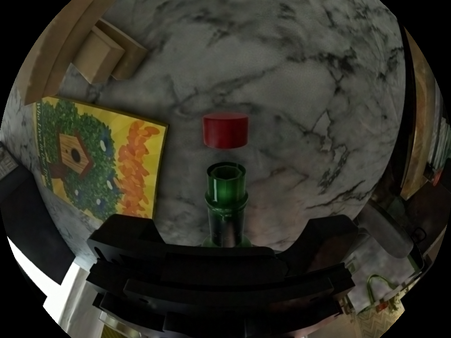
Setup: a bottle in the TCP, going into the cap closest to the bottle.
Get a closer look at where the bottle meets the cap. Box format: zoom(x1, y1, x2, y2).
zoom(140, 90, 320, 270)
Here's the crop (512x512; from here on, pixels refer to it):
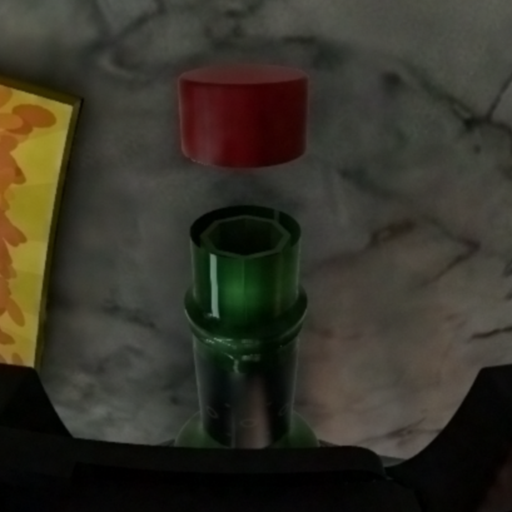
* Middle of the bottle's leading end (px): [245, 229]
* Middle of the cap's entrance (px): [244, 145]
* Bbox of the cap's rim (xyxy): [184, 128, 305, 167]
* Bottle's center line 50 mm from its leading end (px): [246, 394]
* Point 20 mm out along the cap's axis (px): [245, 238]
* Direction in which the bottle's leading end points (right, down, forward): [-0.01, -0.88, -0.47]
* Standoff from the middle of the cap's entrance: 17.0 mm
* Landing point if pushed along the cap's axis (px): [244, 148]
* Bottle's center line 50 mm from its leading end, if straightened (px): [247, 393]

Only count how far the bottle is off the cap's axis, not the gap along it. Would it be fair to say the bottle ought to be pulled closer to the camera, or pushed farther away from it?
pushed

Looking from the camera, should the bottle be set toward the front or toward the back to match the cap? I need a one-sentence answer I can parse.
It should be set toward the back.

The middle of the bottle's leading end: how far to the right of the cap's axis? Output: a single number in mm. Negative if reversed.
-0.1
